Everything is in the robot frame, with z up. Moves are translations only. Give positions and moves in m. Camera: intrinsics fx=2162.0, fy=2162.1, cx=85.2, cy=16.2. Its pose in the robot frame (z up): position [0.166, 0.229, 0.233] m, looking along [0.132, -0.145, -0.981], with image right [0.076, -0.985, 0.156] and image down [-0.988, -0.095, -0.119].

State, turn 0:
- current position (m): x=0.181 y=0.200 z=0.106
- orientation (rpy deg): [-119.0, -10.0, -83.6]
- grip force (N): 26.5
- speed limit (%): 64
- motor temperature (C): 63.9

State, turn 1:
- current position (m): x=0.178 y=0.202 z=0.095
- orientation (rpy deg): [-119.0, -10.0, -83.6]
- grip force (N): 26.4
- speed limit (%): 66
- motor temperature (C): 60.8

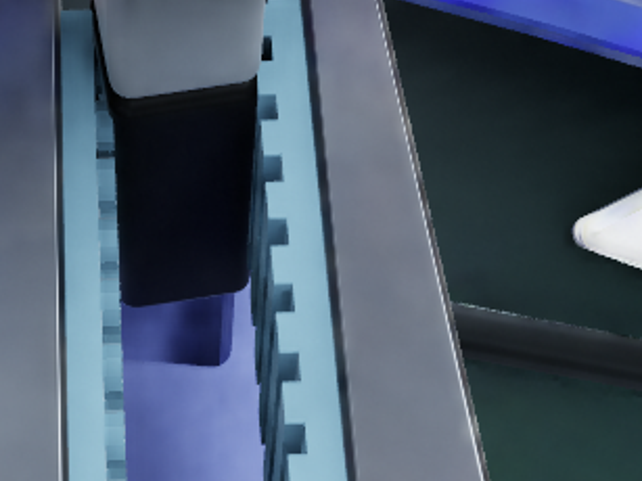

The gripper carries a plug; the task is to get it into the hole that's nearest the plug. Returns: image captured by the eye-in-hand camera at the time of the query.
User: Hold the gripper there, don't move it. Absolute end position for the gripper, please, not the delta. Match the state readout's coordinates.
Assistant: x=0.178 y=0.202 z=0.095
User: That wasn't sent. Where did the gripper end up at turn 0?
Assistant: x=0.181 y=0.200 z=0.106
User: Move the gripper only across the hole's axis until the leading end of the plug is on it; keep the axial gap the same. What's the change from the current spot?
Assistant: x=0.003 y=0.000 z=-0.001
